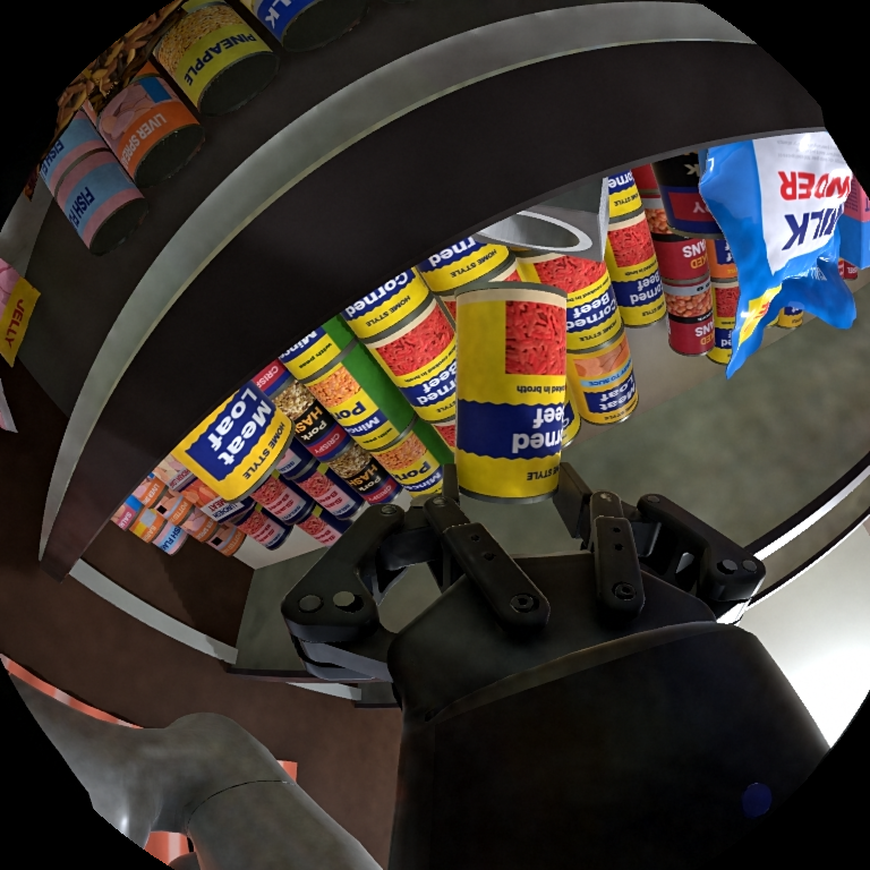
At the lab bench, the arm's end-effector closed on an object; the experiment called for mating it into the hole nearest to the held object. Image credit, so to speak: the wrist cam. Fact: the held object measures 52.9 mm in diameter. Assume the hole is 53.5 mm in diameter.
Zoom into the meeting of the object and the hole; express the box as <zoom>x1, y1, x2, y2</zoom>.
<zoom>320, 190, 780, 650</zoom>
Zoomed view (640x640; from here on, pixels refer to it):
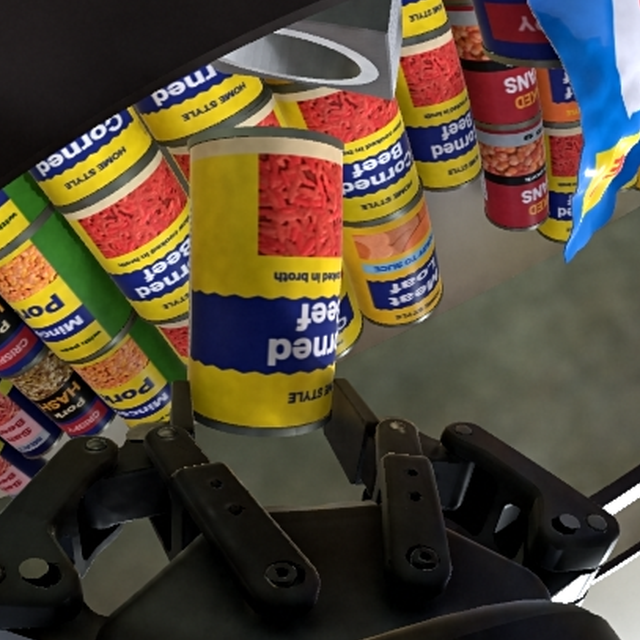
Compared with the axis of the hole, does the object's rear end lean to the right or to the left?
Right
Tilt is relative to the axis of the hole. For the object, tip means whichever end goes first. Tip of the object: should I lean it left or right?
Right.
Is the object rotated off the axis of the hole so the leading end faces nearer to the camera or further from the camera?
Further
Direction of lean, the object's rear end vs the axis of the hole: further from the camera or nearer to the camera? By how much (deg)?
7 degrees nearer
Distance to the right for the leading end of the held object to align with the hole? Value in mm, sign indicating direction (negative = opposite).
+0.5
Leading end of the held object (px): (266, 144)
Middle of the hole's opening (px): (282, 57)
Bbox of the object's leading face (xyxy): [188, 126, 344, 157]
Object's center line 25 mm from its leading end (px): (266, 216)
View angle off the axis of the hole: 75 degrees
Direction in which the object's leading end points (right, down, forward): [0.00, -0.98, -0.21]
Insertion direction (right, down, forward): [0.16, -0.92, -0.35]
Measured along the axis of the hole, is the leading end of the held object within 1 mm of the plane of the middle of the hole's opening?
No
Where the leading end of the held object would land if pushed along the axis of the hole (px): (281, 56)
